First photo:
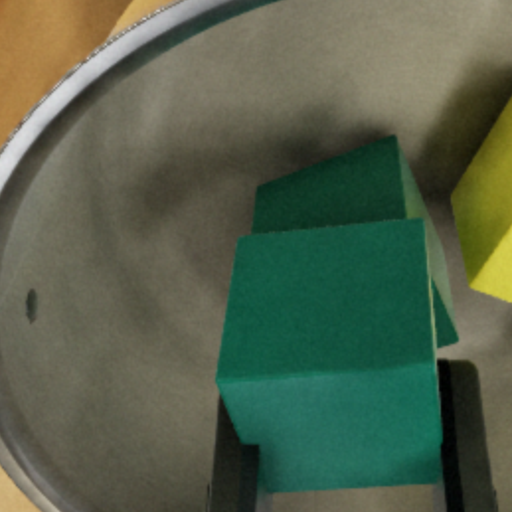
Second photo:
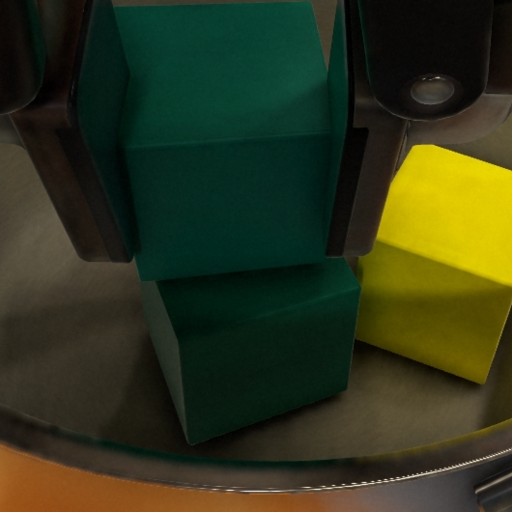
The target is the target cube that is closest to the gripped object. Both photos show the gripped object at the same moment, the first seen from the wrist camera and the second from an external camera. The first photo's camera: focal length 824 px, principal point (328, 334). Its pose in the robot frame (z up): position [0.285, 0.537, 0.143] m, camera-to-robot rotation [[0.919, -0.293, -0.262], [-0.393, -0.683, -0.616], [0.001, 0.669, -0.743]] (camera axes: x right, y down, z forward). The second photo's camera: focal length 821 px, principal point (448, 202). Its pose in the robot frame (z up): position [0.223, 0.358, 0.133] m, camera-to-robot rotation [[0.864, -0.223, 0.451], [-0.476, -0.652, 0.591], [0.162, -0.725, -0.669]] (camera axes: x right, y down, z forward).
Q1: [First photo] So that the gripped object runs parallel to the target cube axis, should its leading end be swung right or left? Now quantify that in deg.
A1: left, 2.1°
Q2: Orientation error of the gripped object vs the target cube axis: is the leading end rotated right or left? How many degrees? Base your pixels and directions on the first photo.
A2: right, 2.1°
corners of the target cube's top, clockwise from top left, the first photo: (242, 276), (407, 219), (461, 343), (313, 388)
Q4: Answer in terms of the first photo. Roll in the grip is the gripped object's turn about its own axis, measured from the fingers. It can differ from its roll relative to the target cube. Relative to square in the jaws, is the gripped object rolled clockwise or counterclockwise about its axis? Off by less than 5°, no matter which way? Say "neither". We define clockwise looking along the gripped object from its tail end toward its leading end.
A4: counterclockwise
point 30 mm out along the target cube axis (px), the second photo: (243, 98)
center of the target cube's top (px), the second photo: (244, 247)
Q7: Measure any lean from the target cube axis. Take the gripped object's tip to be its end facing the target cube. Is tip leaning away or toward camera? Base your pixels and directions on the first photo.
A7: toward
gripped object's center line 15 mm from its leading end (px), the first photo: (340, 360)
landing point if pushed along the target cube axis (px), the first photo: (342, 279)
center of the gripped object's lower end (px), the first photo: (342, 291)
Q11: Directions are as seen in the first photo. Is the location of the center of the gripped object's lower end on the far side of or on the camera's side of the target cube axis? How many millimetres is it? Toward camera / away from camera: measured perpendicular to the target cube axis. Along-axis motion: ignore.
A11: camera's side, 7.3 mm
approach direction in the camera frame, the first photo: [0.00, -0.67, 0.74]
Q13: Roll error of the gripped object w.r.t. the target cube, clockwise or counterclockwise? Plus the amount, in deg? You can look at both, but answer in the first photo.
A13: clockwise, 14.0°
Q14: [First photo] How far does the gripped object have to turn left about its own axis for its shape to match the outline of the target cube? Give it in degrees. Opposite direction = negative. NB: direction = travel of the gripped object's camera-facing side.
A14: 14.0
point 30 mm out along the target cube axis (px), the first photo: (361, 442)
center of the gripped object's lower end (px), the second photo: (232, 201)
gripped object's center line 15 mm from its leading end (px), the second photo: (226, 138)
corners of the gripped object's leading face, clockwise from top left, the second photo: (138, 145), (309, 133), (334, 262), (139, 284)
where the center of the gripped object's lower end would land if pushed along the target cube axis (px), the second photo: (232, 216)
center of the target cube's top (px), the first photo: (355, 311)
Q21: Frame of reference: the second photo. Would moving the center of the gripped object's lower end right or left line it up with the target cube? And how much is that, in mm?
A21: right, 1.8 mm
